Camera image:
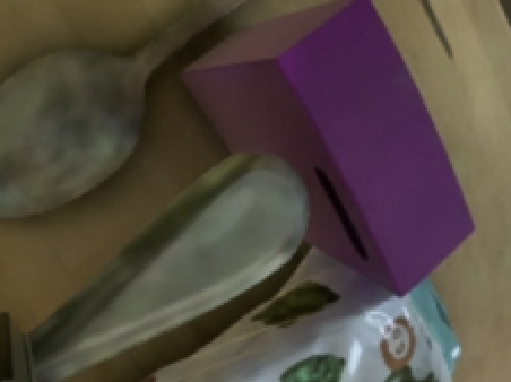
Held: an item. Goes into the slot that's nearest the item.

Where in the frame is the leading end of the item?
x=300, y=179
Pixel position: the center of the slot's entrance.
x=342, y=215
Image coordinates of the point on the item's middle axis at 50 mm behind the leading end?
x=104, y=321
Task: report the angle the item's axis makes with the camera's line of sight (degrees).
68°
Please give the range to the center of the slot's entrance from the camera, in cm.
13.2 cm
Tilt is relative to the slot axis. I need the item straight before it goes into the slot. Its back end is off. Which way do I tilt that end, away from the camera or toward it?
Away from the camera.
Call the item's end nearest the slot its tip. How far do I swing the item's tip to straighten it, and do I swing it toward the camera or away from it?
5°, toward the camera
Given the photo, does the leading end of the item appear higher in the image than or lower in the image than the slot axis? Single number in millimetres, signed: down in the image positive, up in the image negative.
-11.9
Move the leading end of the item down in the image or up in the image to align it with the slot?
down
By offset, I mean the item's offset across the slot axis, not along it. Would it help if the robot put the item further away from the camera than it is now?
Yes
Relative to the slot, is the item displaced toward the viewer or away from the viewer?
Toward the viewer
